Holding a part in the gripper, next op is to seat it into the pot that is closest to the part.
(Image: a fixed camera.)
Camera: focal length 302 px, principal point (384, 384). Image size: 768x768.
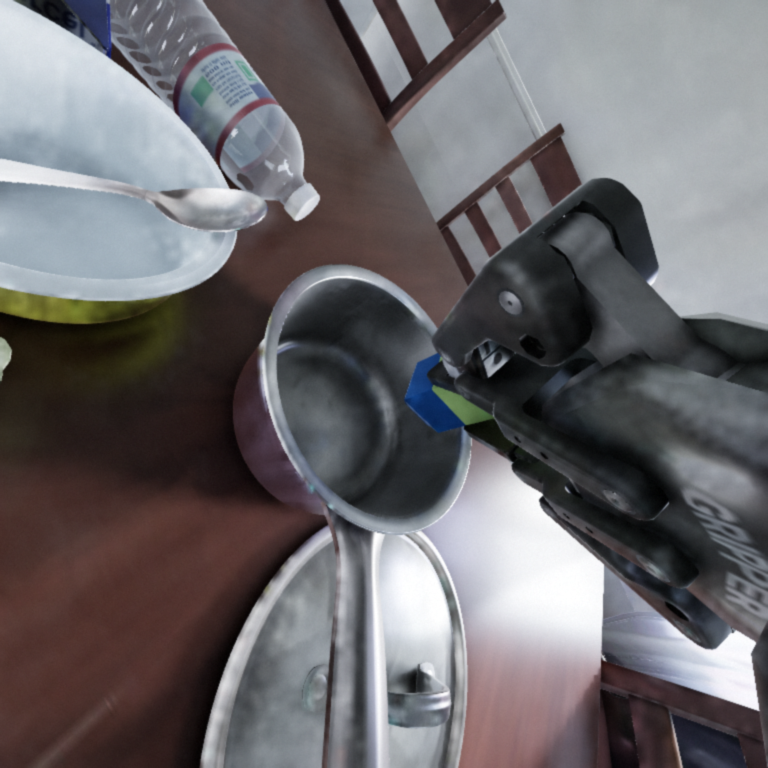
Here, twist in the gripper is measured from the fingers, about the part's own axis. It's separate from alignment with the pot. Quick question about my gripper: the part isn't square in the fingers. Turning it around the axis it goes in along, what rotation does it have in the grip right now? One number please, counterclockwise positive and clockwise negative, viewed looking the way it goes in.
9°
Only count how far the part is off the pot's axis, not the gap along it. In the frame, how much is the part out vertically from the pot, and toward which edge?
13.6 mm, toward the bottom edge
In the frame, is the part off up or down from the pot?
down
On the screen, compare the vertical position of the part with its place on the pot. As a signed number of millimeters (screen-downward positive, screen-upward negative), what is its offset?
+13.6 mm
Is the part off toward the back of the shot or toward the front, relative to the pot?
Toward the back
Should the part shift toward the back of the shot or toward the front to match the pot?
Toward the front
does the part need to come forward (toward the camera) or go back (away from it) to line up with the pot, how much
forward, 17.8 mm
